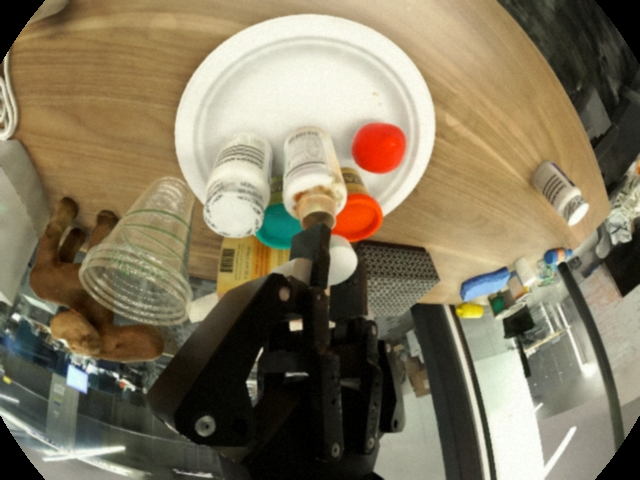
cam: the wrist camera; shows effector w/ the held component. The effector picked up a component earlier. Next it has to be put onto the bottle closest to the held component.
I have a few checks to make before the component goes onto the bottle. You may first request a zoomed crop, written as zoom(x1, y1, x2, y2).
zoom(260, 200, 370, 310)
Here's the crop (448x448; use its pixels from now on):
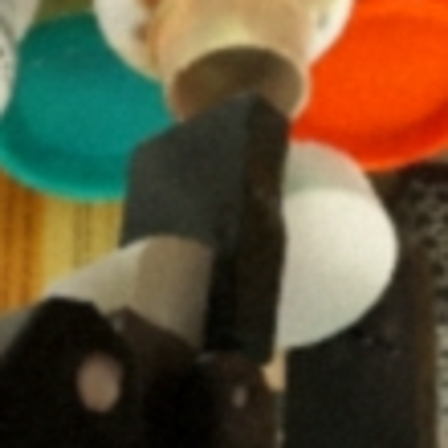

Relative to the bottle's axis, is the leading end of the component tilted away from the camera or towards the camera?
away

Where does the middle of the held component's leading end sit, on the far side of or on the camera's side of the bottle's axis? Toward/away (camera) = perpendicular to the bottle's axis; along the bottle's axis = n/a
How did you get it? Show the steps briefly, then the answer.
Leading end at (277, 223), bottle at (238, 94)
Gap along the axis ≈ 19.6 mm
Pushed straight on, it lands at (262, 119)
Its miss has a component of 27.7 px away from the camera
Scale that way ≈ 4.65 px/mm
Offset = 27.7 / 4.65 = 6.0 mm
Answer: far side

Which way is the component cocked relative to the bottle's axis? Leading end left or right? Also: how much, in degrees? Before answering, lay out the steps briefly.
Leading end at (277, 223)
10 mm back along its center line: (300, 268)
If it were straight, that would be at (285, 284)
The difference has a component of 16.1 px right
At about 7.67 px/mm, that's 16.1 / 7.67 = 2.1 mm
Its back end leans asin(2.1 / 10) = 12° that way, so its leading end points left
Answer: left, 12°
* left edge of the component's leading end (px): (181, 249)
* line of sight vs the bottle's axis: 46°
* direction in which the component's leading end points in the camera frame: [-0.27, -0.54, 0.80]
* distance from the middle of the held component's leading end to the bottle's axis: 6.7 mm
